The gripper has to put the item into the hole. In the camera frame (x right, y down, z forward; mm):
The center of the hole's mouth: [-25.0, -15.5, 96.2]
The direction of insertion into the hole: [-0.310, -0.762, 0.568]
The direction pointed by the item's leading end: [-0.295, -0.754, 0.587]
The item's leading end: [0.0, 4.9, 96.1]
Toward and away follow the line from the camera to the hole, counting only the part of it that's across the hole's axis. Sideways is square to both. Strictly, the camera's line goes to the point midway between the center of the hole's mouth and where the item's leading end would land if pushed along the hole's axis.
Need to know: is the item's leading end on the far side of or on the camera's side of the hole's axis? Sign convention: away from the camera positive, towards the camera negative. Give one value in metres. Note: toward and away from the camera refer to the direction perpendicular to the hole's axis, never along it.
0.0138

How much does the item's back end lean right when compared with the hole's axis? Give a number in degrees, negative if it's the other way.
-1

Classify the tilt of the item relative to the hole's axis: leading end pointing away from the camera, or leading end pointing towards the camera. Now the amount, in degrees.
1° away

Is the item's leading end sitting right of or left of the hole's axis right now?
right
